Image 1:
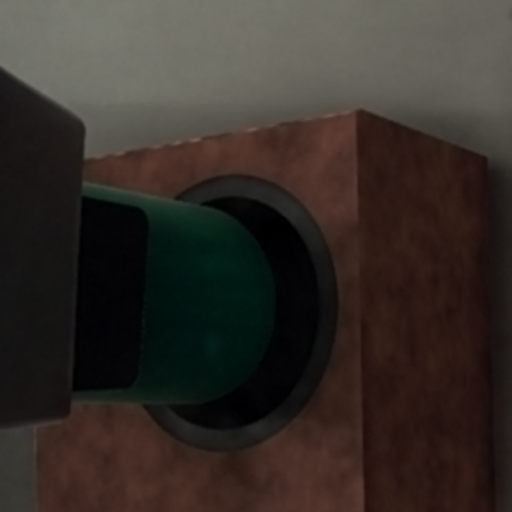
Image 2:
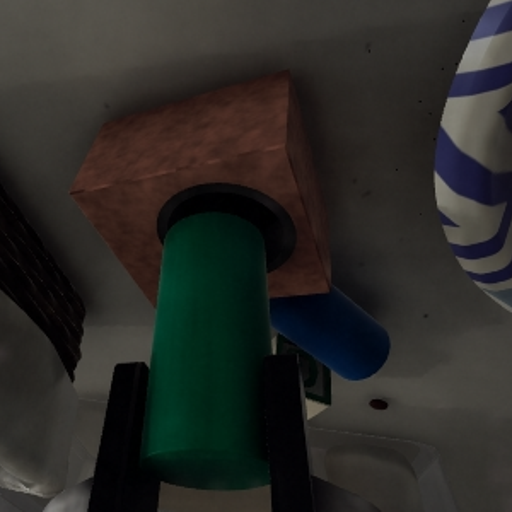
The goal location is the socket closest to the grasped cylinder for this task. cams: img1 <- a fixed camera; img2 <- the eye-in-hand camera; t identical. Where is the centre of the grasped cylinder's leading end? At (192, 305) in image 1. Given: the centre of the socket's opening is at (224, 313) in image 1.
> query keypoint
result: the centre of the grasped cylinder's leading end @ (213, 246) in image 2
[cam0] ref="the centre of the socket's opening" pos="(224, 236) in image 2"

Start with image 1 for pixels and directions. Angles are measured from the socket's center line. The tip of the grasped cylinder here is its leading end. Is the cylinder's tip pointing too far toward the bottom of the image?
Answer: No
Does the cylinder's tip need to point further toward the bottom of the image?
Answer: Yes
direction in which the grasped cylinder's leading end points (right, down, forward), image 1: [0.41, -0.03, 0.91]
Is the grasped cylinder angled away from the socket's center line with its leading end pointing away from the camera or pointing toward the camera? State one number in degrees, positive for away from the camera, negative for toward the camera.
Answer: 6.3
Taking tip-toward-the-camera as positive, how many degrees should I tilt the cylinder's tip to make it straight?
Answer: 6.3 degrees
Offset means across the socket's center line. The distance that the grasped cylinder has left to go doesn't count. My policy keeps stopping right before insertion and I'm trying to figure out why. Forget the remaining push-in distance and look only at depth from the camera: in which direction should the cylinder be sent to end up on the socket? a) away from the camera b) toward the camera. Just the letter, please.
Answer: b
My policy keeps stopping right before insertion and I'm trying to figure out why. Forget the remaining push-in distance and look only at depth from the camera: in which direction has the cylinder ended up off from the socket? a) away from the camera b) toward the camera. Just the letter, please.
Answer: a
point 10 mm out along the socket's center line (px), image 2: (220, 262)
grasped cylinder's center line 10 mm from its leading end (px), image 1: (151, 300)
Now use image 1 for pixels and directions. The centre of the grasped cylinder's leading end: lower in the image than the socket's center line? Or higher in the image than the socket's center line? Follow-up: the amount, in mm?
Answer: 0.3 mm higher
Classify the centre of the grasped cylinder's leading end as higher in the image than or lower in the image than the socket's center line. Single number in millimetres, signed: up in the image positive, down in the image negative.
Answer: 0.3
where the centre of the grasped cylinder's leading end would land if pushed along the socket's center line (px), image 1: (211, 308)
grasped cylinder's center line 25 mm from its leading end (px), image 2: (212, 321)
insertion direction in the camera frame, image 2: [0.18, -0.73, 0.66]
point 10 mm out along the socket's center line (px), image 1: (179, 305)
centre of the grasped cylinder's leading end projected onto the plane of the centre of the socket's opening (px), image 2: (215, 235)
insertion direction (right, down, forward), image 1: [0.50, 0.02, 0.87]
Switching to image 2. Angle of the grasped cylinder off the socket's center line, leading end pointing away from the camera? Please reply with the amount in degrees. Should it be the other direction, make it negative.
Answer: -0.3
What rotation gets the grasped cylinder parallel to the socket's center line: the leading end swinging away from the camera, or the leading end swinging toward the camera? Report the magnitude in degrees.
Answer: 0.3 deg away
